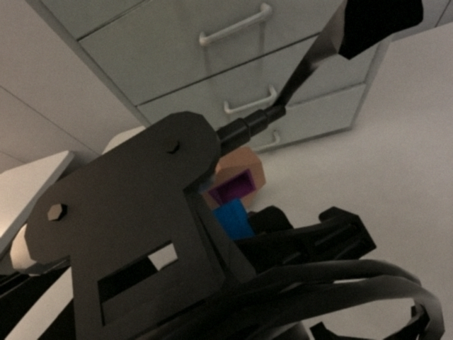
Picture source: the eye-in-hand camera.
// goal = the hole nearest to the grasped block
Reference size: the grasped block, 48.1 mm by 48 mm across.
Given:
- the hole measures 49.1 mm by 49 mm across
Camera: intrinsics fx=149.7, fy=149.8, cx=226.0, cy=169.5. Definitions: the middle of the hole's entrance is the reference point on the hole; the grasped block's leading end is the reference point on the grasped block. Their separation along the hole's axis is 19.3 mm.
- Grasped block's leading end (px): [224, 212]
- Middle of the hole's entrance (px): [234, 190]
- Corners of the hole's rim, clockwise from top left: [211, 191], [246, 171], [253, 189], [224, 206]
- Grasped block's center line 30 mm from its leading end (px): [234, 236]
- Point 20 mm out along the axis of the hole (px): [241, 202]
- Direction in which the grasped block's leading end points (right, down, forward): [-0.40, -0.72, 0.57]
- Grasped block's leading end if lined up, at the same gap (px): [241, 202]
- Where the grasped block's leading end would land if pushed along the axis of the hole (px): [218, 200]
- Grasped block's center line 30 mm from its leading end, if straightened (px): [234, 235]
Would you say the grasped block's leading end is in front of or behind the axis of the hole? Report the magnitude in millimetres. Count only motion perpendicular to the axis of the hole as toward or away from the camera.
Hard to tell from this view: somewhere between 5.0 mm in front and 6.0 mm behind. I'd look again from closer, or from another side.
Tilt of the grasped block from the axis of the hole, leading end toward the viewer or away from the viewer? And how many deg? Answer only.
Toward, 5°
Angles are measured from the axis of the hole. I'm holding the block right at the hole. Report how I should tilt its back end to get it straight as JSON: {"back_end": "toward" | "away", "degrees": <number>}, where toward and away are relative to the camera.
{"back_end": "toward", "degrees": 5}
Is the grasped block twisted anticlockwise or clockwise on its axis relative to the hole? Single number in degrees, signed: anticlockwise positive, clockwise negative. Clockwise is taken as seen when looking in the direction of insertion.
-5
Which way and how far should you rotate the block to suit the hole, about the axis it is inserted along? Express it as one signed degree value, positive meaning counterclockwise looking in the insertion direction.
+5°
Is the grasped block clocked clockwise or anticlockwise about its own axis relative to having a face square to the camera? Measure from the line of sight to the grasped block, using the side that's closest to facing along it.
Anticlockwise
